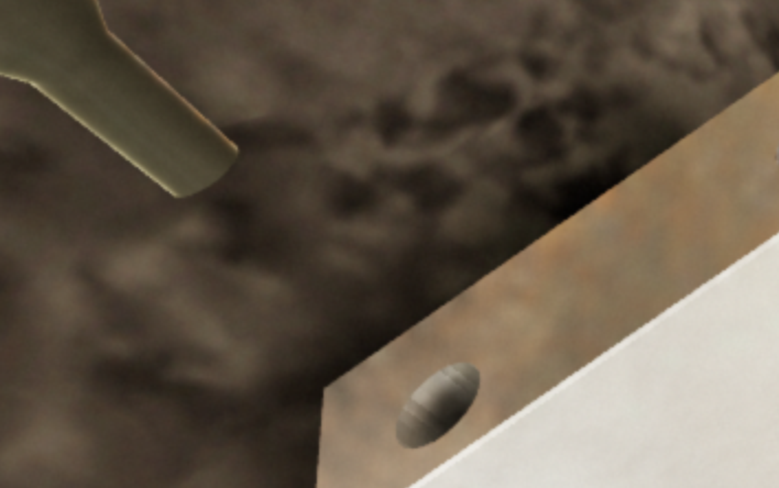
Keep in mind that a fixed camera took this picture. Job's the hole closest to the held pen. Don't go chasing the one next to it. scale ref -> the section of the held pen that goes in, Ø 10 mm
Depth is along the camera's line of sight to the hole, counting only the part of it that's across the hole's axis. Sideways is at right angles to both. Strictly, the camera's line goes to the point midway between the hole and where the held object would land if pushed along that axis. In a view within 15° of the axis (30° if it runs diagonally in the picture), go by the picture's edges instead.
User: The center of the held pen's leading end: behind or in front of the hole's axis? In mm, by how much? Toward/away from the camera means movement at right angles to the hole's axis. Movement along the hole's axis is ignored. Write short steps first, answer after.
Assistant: Leading end at (205, 170), hole at (437, 404)
Gap along the axis ≈ 27.1 mm
Pushed straight in, it lands at (454, 372)
Its miss has a component of 9.7 px away from the viewer
Scale that way ≈ 4.74 px/mm
Offset = 9.7 / 4.74 = 2.0 mm
Answer: Behind, 2.0 mm

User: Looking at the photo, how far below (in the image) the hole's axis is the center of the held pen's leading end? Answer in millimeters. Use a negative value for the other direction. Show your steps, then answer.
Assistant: Leading end at (205, 170), hole at (437, 404)
Gap along the axis ≈ 27.1 mm
Pushed straight in, it lands at (454, 372)
Its miss has a component of 35.8 px toward the top of the picture
Scale that way ≈ 9.76 px/mm
Offset = 35.8 / 9.76 = 3.7 mm
Answer: -3.7

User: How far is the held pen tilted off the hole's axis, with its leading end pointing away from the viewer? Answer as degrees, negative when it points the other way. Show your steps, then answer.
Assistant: If it were straight, the held pen would be seen about 81° from end-on
It's seen about 72° from end-on
Its back end leans 81 - 72 = 9° toward the viewer, so its leading end points away from the viewer
Answer: 9
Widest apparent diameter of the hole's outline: 109 px
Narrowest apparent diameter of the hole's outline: 53 px
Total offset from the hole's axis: 4.2 mm
